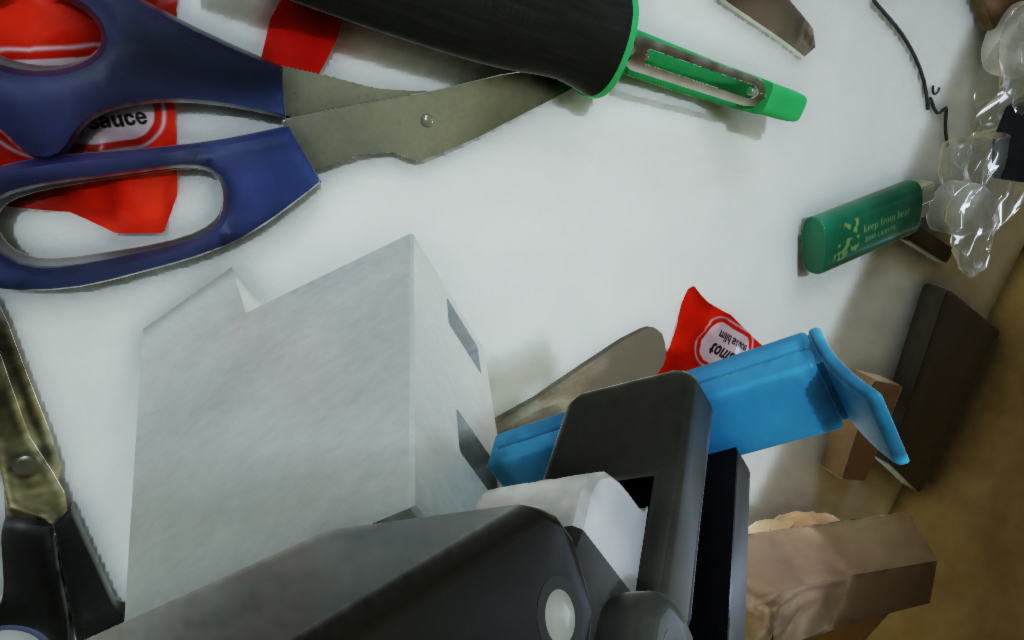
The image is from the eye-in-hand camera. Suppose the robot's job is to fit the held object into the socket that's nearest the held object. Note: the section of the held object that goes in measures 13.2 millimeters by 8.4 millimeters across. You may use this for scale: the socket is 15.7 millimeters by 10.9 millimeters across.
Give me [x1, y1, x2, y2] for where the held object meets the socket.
[390, 200, 830, 640]
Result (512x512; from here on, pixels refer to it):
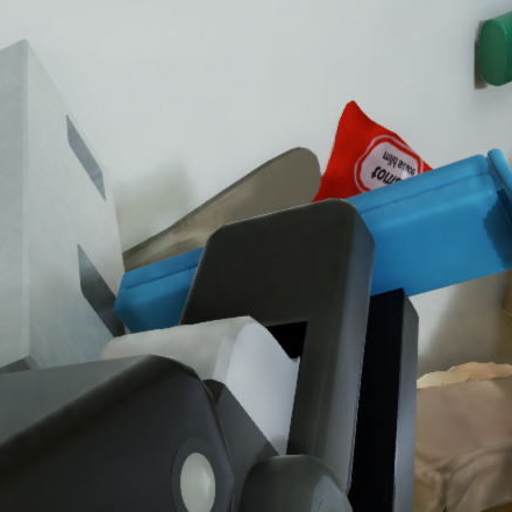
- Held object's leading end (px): (139, 318)
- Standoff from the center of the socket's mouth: 3 mm
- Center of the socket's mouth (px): (102, 299)
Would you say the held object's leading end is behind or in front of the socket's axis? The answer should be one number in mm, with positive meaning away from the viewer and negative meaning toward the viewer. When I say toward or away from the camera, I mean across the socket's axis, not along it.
5
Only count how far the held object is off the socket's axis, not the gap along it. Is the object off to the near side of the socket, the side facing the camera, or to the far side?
far
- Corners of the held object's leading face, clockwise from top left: (121, 271), (165, 325), (157, 366), (110, 311)
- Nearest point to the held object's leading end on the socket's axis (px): (119, 291)
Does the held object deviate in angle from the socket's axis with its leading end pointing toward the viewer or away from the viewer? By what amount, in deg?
Away, 18°
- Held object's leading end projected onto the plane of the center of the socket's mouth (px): (122, 325)
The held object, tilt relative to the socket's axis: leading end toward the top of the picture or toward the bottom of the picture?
Up
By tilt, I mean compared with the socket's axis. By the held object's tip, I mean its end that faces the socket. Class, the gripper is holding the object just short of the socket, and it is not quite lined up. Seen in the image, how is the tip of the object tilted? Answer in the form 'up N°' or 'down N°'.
up 5°
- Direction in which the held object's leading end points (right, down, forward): [-0.83, 0.34, 0.44]
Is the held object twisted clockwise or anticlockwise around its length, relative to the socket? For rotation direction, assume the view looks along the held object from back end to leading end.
Clockwise
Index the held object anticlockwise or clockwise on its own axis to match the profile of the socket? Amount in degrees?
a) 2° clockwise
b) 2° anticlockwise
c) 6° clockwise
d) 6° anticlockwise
d
